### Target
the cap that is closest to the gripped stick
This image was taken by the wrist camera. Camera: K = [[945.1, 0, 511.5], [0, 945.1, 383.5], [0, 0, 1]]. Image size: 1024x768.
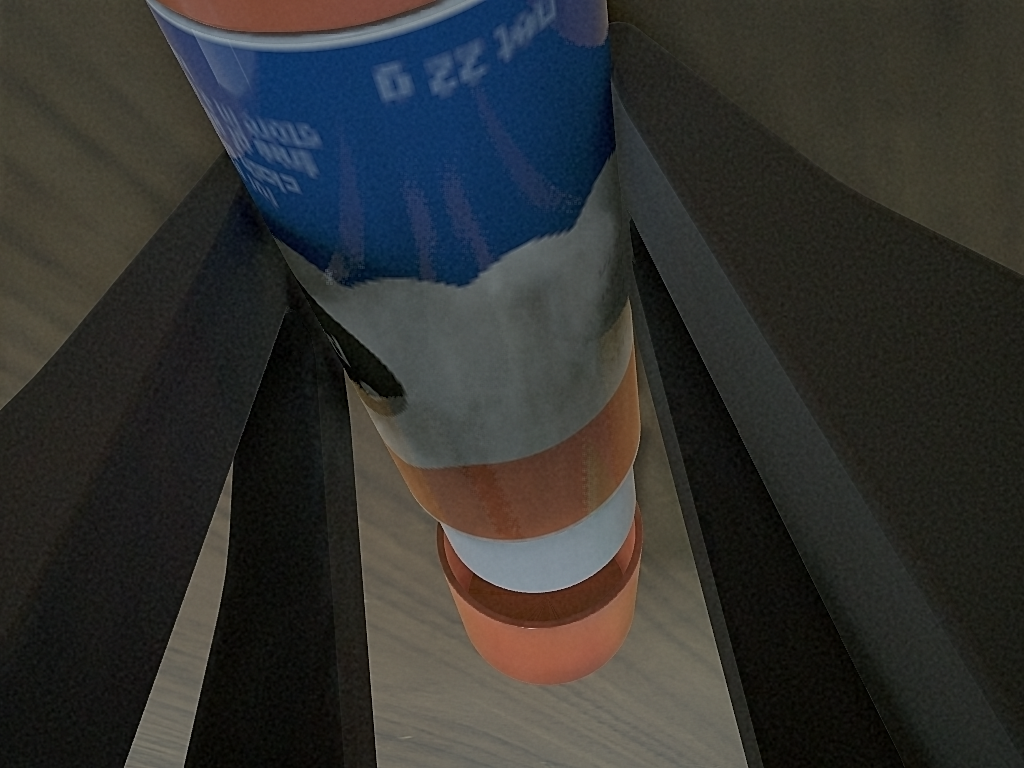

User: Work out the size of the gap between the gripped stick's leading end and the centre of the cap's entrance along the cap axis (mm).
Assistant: 7.5 mm

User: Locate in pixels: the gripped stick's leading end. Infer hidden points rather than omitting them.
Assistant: (538, 500)

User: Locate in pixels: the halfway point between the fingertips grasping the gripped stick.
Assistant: (444, 137)

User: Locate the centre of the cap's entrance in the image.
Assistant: (538, 528)

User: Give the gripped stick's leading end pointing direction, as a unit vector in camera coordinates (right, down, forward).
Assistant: [0.15, 0.54, 0.83]

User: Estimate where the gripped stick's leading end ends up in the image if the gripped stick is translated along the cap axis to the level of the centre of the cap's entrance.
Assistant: (541, 526)

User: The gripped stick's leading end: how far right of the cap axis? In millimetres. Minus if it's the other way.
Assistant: 0.4

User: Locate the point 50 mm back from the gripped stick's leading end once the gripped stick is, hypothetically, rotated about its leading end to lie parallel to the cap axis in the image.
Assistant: (505, 217)

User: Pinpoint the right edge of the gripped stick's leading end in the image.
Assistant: (634, 485)

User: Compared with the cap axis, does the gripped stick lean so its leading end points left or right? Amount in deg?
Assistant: right, 4°

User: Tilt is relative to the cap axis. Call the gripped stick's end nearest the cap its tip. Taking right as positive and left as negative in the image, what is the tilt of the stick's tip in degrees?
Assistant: 4°

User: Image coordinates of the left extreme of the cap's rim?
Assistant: (443, 539)

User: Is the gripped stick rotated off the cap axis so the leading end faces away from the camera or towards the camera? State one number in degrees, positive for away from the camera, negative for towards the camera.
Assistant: 1

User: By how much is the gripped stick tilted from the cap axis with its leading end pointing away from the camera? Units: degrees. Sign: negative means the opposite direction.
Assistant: 1

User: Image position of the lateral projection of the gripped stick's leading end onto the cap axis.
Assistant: (535, 502)
